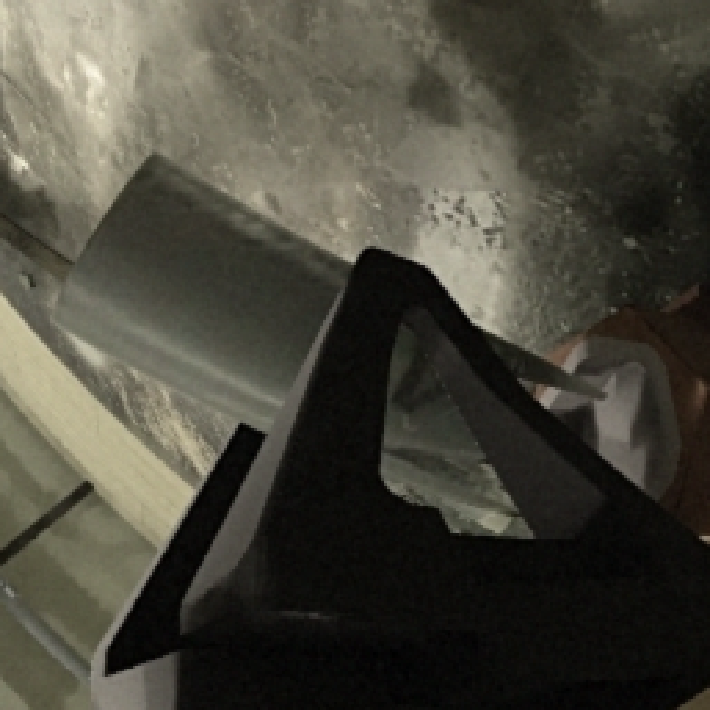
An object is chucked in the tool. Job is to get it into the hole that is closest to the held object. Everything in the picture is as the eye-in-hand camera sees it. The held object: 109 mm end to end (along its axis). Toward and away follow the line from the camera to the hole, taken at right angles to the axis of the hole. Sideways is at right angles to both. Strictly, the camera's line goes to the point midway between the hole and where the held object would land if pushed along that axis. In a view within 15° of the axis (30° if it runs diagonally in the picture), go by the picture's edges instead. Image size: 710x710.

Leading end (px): x=557, y=451
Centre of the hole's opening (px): x=597, y=437
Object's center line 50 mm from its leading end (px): x=369, y=378
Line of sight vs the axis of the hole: 46.5 degrees
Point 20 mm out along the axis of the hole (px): x=533, y=430
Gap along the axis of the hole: 0.0119 m
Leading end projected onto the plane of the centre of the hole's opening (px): x=594, y=454
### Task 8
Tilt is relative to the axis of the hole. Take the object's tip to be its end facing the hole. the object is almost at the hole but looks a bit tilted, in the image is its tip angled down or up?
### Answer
its tip is angled down.
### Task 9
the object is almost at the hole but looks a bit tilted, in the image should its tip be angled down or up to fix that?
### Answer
its tip should be angled up.
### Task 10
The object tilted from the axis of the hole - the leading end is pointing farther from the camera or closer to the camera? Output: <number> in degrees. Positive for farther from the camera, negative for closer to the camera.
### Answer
-1.2
